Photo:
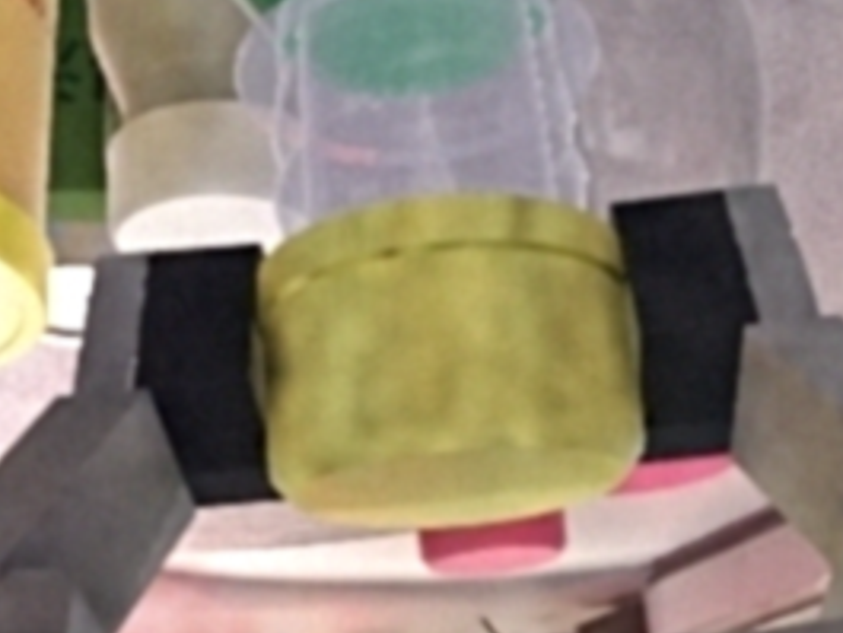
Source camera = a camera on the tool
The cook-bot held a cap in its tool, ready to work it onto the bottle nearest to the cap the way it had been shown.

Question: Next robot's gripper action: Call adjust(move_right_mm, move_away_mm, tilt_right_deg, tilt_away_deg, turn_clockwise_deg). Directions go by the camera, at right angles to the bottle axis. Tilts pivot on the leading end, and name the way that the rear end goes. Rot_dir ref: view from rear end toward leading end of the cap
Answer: adjust(-0.2, -1.5, 0, -1, 0)
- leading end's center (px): [440, 272]
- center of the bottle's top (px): [435, 249]
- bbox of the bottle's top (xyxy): [285, 179, 583, 306]
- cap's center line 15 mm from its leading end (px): [455, 441]
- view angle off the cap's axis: 68°
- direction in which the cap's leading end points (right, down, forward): [-0.07, -0.85, 0.52]
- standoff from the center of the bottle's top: 1 mm
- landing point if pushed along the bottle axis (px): [438, 256]
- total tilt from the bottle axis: 1°
